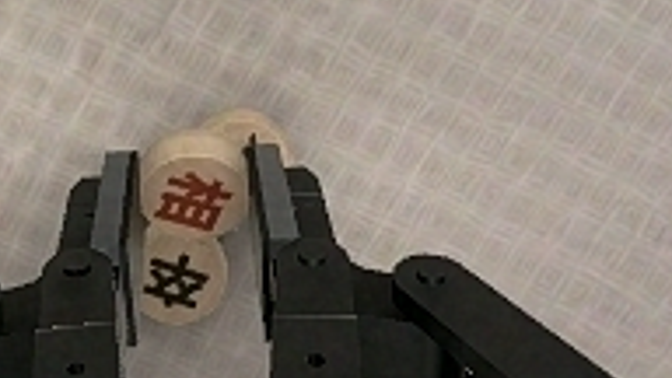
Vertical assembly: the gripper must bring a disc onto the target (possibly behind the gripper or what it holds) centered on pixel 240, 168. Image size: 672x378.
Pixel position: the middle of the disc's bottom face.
[193, 168]
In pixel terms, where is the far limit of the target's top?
[246, 216]
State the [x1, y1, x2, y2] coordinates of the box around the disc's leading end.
[139, 124, 247, 210]
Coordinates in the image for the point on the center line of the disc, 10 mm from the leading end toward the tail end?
[194, 198]
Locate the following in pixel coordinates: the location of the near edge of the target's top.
[234, 120]
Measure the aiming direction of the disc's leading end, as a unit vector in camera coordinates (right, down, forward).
[0.03, -0.50, 0.86]
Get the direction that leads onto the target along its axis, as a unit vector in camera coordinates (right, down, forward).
[0.03, -0.20, 0.98]
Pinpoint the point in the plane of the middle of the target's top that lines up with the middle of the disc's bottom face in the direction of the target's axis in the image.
[192, 154]
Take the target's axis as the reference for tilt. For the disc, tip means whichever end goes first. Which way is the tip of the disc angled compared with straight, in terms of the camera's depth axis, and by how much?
Toward the camera, 19°
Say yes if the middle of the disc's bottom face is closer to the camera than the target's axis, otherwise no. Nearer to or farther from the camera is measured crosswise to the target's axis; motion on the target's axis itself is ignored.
Yes
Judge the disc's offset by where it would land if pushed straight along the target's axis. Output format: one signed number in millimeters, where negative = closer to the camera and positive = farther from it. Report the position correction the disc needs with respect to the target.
5
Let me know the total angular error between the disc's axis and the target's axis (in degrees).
19
